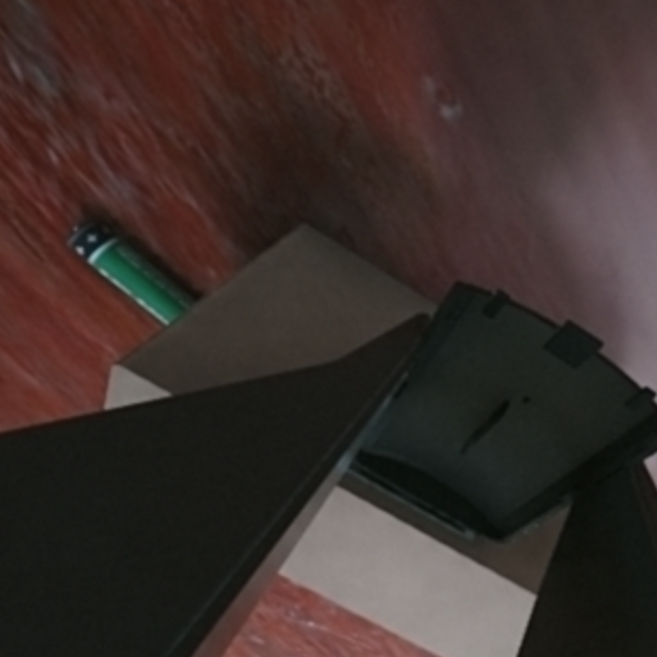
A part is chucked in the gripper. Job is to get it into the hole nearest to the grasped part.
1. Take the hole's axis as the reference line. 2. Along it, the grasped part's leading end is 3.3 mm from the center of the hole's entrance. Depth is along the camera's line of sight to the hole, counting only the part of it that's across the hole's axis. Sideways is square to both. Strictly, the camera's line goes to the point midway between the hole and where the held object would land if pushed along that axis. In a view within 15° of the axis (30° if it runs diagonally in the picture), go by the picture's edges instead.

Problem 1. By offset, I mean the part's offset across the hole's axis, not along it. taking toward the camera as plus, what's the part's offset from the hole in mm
+0.9 mm
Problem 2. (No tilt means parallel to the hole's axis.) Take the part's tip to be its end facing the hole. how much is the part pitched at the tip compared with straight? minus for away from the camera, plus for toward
-13°
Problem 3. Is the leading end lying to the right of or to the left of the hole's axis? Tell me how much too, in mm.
Right, 9.0 mm
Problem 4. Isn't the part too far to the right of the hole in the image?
Yes
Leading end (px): (431, 489)
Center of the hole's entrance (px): (391, 468)
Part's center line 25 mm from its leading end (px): (479, 442)
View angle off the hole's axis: 39°
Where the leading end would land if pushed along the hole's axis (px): (424, 497)
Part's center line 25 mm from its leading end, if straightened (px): (488, 418)
